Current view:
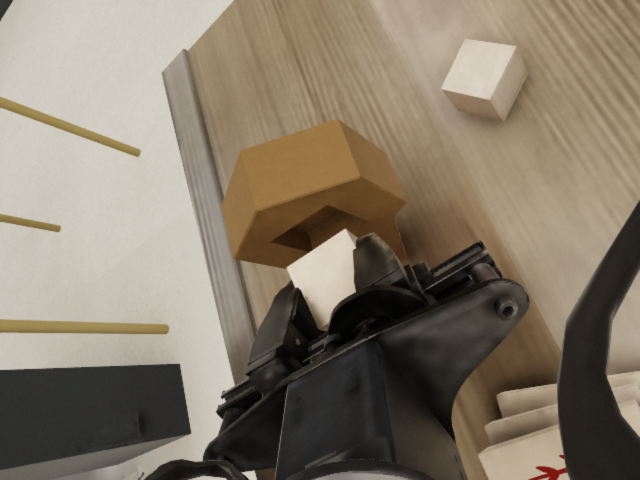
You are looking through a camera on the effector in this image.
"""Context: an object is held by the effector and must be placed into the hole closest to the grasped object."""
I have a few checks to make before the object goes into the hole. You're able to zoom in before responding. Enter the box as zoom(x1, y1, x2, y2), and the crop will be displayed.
zoom(220, 130, 410, 320)
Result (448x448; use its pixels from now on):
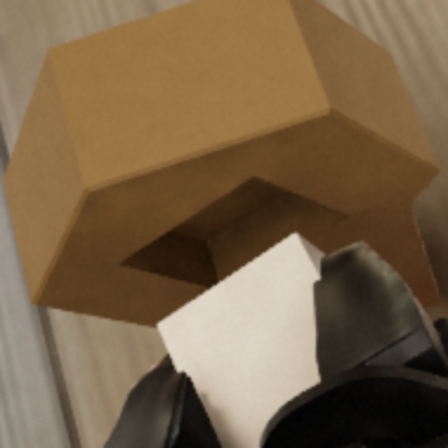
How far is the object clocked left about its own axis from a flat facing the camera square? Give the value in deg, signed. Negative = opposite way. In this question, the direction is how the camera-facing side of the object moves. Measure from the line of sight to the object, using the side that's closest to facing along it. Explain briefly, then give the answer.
Across its leading end, its midline runs from (195, 341) to (327, 255)
Square to the camera, that would run from (187, 335) to (332, 262)
So it's rolled about 15° left
=> +15
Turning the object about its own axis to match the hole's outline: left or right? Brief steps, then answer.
Across its leading end, its midline runs from (195, 341) to (327, 255)
Matched to the hole, that would run from (203, 343) to (320, 251)
So it's rolled about 11° right
=> Left
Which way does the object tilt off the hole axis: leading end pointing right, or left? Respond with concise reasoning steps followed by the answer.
Leading end at (260, 299)
10 mm back along its center line: (284, 346)
If it were straight, that would be at (277, 350)
The difference has a component of 7.7 px right
At about 5.84 px/mm, that's 7.7 / 5.84 = 1.3 mm
Its rear end leans asin(1.3 / 10) = 7° that way, so its leading end points left
=> Left
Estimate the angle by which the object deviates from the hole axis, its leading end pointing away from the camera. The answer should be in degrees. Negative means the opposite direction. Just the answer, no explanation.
+4
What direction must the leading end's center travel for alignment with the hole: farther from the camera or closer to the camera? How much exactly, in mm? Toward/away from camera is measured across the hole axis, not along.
2.8 mm farther
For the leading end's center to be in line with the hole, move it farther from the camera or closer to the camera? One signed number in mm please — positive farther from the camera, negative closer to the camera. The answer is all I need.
+2.8
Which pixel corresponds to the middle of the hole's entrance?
(236, 239)
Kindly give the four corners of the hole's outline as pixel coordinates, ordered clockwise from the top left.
(116, 264), (254, 175), (350, 216), (223, 291)
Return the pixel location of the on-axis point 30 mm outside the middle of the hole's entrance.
(286, 390)
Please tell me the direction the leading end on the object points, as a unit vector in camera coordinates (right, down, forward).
[-0.40, -0.80, 0.45]
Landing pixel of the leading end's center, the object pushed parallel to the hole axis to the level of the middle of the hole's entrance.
(238, 232)
